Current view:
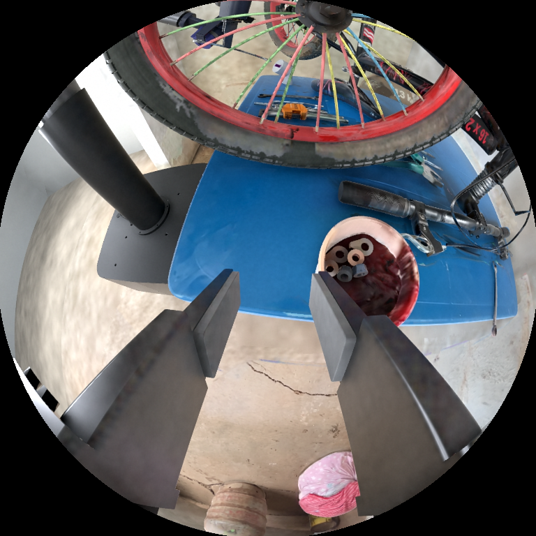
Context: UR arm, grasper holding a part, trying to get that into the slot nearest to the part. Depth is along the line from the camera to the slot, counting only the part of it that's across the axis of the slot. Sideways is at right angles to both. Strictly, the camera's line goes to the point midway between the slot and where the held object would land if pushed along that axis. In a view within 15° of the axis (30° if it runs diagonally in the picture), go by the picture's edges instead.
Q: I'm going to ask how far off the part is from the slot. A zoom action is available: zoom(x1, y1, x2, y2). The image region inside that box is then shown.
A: zoom(220, 0, 320, 100)
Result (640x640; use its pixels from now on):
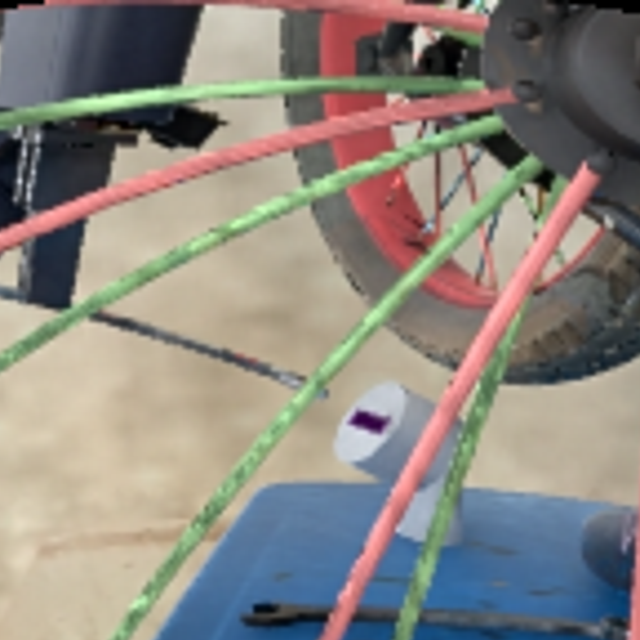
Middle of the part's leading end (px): (322, 391)
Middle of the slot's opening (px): (368, 421)
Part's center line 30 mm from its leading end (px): (267, 370)
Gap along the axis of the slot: 29.7 mm
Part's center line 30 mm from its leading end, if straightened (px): (268, 367)
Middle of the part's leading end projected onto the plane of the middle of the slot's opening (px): (372, 416)

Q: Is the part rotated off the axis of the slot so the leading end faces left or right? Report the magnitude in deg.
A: Right, 3.2°

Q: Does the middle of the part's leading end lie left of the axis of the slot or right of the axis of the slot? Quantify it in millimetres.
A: Can't tell exactly from this view: somewhere between 2.0 mm left and 9.0 mm right. I'd look again from closer, or from another side.

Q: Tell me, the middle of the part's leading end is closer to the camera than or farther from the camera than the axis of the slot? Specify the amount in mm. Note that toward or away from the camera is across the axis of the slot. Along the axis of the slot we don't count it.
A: Unclear from this view: somewhere between 17.0 mm closer and 4.0 mm farther. I'd look again from closer, or from another side.

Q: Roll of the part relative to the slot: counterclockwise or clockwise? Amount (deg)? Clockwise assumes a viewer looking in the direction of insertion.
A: Can't tell exactly from this view: probably between 23.0° clockwise and 16.0° counterclockwise. A closer look or another angle would help.
